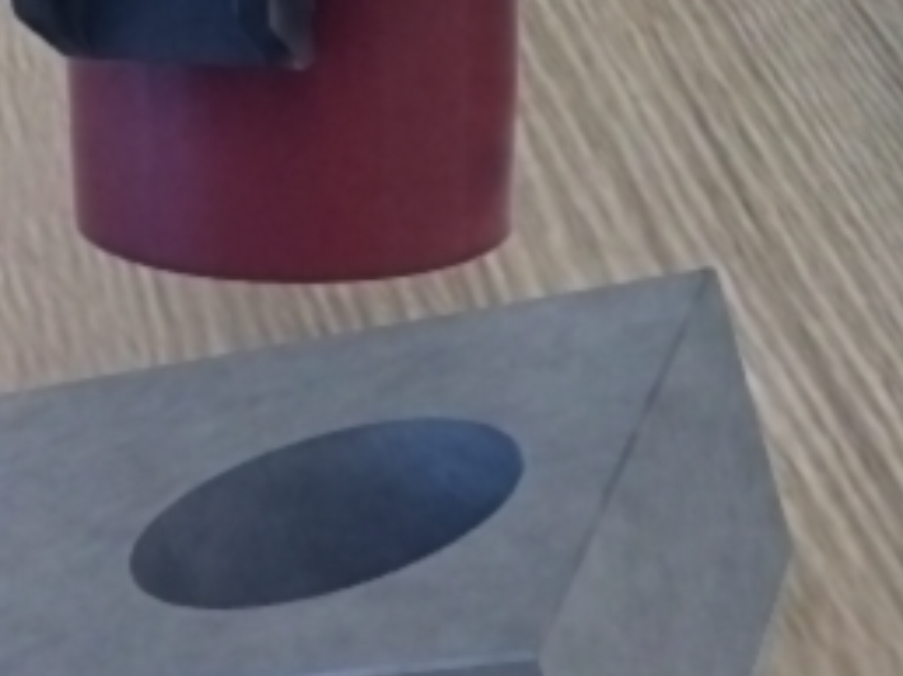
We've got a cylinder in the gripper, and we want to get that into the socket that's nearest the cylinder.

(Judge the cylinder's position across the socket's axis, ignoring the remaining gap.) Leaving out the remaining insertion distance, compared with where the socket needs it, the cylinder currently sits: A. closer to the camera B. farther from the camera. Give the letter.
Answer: A
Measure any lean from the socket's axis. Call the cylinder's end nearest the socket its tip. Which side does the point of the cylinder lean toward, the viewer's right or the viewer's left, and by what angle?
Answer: The viewer's left, 18.0°
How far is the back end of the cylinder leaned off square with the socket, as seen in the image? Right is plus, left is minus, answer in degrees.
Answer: 18.0°
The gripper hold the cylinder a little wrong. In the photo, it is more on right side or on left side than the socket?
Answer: Right side
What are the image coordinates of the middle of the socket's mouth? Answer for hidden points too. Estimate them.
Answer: x=322, y=509
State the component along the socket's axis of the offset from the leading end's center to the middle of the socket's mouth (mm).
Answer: 31 mm
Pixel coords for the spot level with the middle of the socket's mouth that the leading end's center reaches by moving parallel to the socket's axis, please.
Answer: x=392, y=508
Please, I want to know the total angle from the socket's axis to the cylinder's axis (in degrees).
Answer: 18.0 degrees
